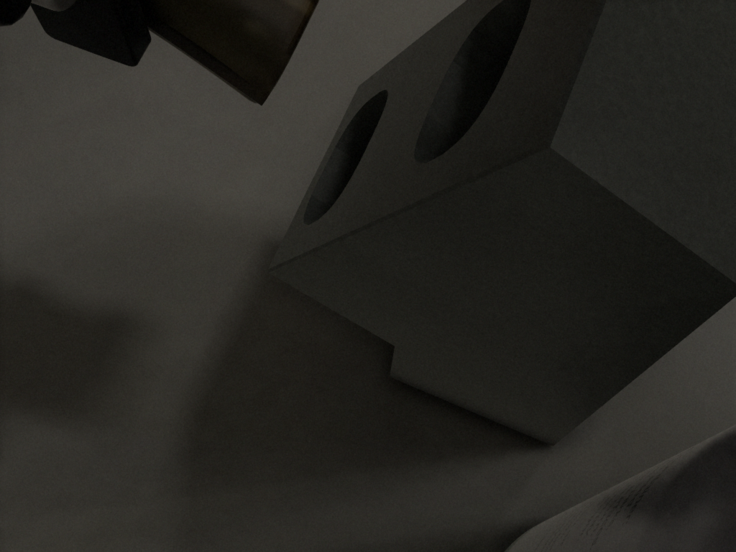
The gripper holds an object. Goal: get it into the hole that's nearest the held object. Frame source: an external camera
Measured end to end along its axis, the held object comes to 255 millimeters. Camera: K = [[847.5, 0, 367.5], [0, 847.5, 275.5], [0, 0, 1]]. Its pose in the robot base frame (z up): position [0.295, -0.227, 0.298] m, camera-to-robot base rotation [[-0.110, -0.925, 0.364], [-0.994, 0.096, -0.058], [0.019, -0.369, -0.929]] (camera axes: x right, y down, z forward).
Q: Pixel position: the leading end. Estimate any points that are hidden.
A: (295, 43)
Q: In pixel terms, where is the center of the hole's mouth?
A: (344, 157)
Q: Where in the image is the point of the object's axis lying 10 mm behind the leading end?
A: (255, 18)
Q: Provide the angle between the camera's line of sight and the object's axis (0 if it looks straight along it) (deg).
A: 87 degrees
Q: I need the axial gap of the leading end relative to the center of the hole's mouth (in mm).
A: 25.7 mm
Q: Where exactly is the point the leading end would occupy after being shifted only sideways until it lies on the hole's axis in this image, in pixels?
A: (254, 98)
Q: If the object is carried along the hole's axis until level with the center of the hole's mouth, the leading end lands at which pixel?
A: (389, 108)
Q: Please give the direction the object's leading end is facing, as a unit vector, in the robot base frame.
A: [-0.42, -0.82, -0.39]
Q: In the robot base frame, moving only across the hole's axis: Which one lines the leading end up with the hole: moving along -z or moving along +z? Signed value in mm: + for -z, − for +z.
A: +14.6
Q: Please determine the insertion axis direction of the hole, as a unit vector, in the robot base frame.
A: [-0.42, -0.77, -0.47]
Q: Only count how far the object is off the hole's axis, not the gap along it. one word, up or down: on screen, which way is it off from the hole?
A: up
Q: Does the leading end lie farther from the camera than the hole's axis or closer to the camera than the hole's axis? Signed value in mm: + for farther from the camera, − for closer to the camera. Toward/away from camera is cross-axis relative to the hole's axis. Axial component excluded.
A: -10.3
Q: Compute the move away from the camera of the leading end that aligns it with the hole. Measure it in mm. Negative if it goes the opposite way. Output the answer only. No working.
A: +10.3
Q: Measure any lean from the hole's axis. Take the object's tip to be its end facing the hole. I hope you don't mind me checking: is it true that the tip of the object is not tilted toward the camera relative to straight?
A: No
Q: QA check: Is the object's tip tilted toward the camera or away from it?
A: The tip is tilted 4° toward the camera.
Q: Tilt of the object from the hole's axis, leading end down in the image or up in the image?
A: up
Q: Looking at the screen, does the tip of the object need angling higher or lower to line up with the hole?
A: Lower
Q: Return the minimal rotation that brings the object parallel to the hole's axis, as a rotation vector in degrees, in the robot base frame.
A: [5, -2, -1]
